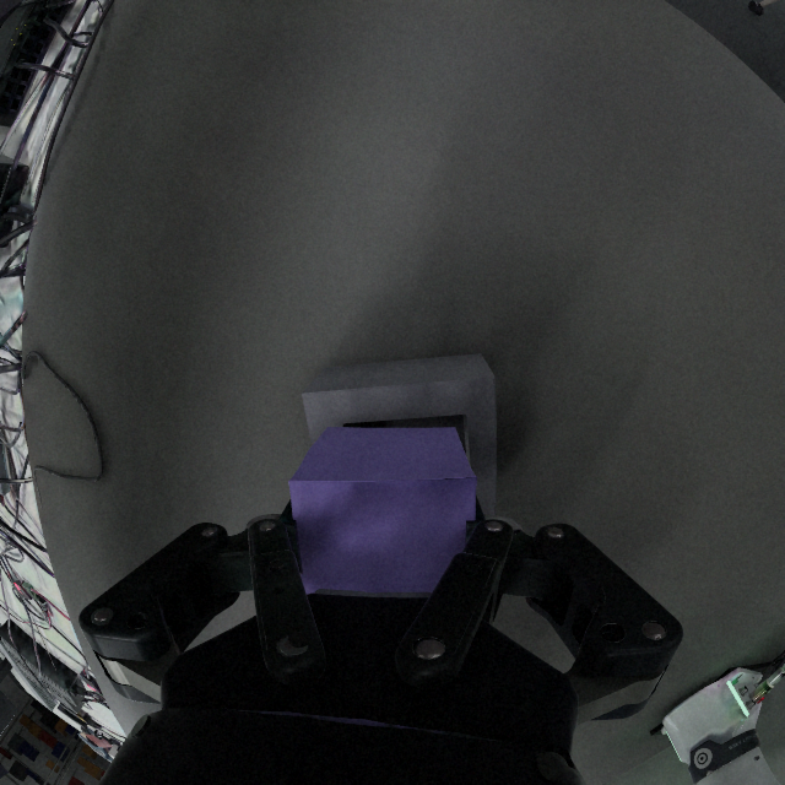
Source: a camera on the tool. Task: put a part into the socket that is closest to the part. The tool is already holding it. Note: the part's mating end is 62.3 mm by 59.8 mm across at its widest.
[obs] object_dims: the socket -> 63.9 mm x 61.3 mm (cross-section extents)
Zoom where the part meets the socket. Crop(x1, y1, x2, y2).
crop(240, 290, 590, 640)
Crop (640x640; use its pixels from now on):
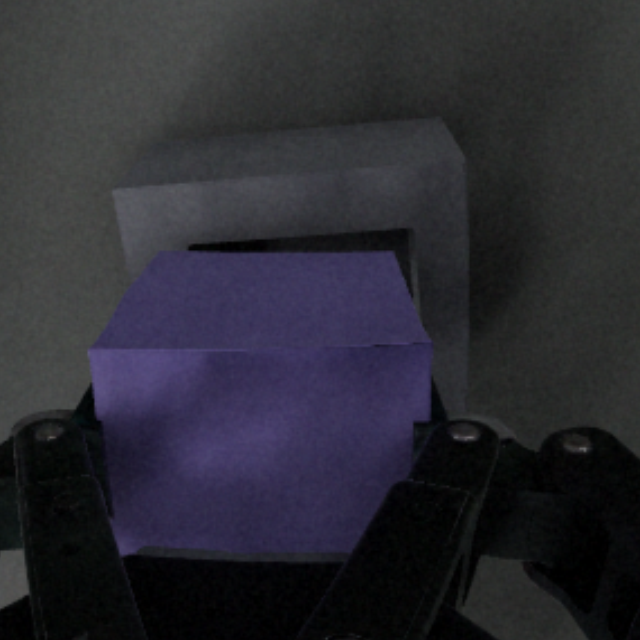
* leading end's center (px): (278, 358)
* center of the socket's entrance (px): (310, 333)
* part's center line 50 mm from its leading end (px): (265, 455)
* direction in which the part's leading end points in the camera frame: [0.05, -0.17, 0.98]
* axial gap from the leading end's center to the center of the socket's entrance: 18 mm
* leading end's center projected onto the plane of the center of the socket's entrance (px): (283, 324)
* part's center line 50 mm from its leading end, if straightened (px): (258, 485)

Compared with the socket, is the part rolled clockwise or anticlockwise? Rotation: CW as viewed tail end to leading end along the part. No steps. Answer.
clockwise

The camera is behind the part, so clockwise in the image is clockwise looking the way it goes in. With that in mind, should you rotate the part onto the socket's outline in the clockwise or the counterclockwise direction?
Rotate it in the counterclockwise direction.

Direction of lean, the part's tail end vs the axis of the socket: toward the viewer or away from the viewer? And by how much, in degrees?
toward, 9 degrees

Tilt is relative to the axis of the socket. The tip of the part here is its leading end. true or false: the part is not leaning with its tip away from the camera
false
